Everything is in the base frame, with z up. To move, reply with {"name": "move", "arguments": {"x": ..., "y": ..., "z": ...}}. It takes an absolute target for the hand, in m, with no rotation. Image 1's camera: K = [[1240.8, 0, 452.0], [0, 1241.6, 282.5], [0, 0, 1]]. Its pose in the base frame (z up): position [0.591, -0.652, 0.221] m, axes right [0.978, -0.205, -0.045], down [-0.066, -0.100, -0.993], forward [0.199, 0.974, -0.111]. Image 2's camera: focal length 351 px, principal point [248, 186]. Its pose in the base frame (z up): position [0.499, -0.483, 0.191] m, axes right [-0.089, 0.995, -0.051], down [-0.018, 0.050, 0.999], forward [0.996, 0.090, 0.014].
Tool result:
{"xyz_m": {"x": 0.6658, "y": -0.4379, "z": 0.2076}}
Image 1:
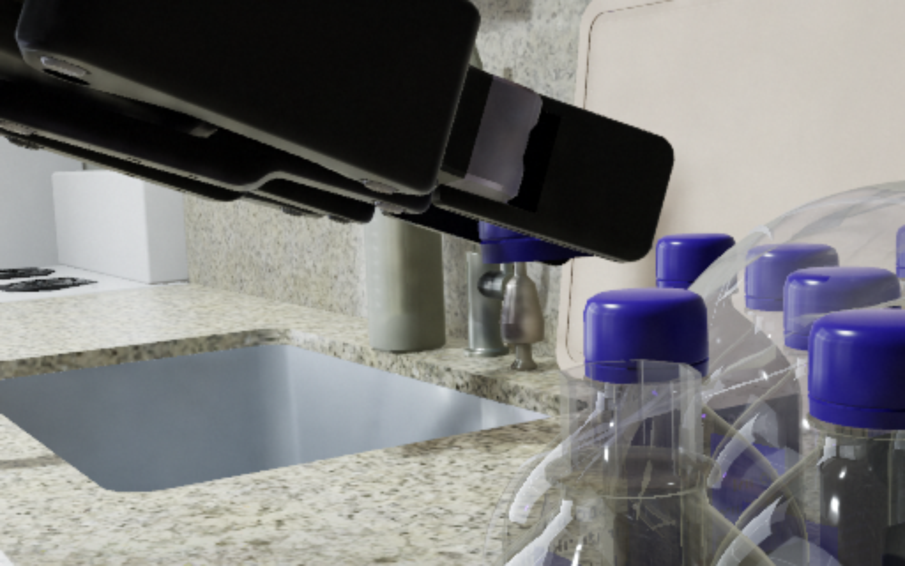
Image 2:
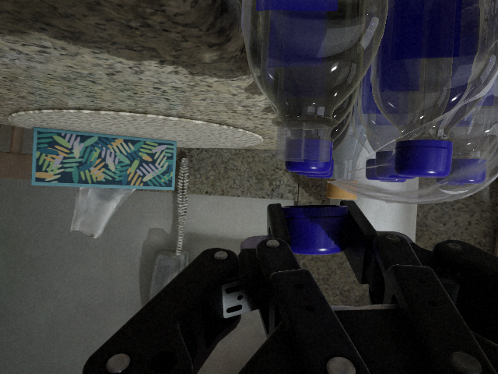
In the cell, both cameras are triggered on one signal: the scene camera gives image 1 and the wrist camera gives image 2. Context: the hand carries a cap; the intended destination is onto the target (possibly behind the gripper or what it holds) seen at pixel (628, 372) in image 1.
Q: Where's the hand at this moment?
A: {"x": 0.6658, "y": -0.4379, "z": 0.2076}

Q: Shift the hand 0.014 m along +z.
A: {"name": "move", "arguments": {"x": 0.6658, "y": -0.4379, "z": 0.2216}}
